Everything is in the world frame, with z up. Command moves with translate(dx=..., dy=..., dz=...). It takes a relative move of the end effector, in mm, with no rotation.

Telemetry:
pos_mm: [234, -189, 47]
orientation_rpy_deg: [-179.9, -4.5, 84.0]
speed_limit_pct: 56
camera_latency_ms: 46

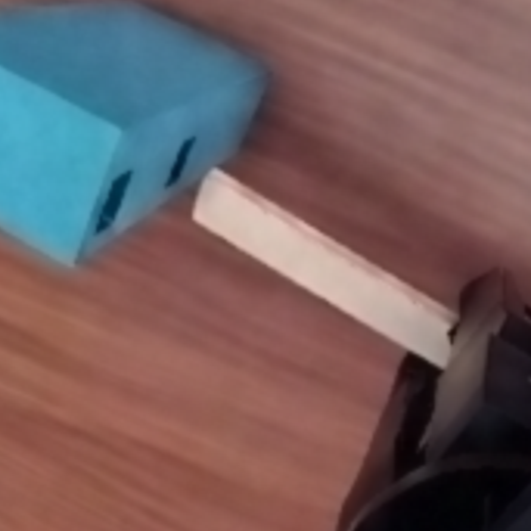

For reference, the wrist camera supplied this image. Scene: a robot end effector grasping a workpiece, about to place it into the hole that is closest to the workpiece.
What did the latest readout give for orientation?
[-179.9, -4.5, 84.0]
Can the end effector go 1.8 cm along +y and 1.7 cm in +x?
translate(dx=17, dy=18, dz=0)
